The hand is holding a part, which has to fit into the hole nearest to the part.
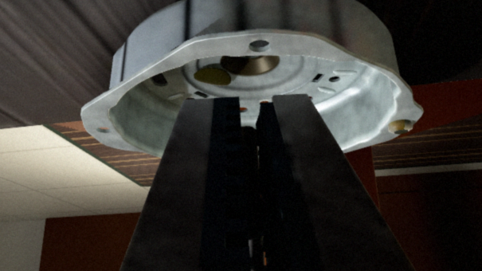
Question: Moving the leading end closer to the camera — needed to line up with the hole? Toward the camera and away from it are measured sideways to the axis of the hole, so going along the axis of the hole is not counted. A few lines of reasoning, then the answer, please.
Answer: Leading end at [245, 128], hole at [259, 46]
Gap along the axis ≈ 20.8 mm
Pushed straight in, it lands at [242, 33]
Its miss has a component of 13.4 px closer to the camera
Scale that way ≈ 2.67 px/mm
Offset = 13.4 / 2.67 = 5.0 mm
So: no

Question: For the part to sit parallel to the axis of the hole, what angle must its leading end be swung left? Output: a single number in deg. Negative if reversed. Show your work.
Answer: Leading end at [245, 128]
20 mm back along its center line: [251, 237]
If it were straight, that would be at [249, 236]
The difference has a component of 2.0 px right
At about 5.78 px/mm, that's 2.0 / 5.78 = 0.3 mm
Its rear end leans asin(0.3 / 20) = 1° that way, so its leading end points left
So: -1

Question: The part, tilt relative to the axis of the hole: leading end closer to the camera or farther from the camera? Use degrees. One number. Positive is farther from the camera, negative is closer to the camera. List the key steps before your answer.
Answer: If it were straight, the part would be seen about 68° from end-on
It's seen about 74° from end-on
Its rear end leans 74 - 68 = 6° farther from the camera, so its leading end points closer to the camera
So: -6

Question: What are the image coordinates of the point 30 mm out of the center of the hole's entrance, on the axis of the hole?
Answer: [266, 182]

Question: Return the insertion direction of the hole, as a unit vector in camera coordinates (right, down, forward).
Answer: [-0.02, -0.93, 0.36]
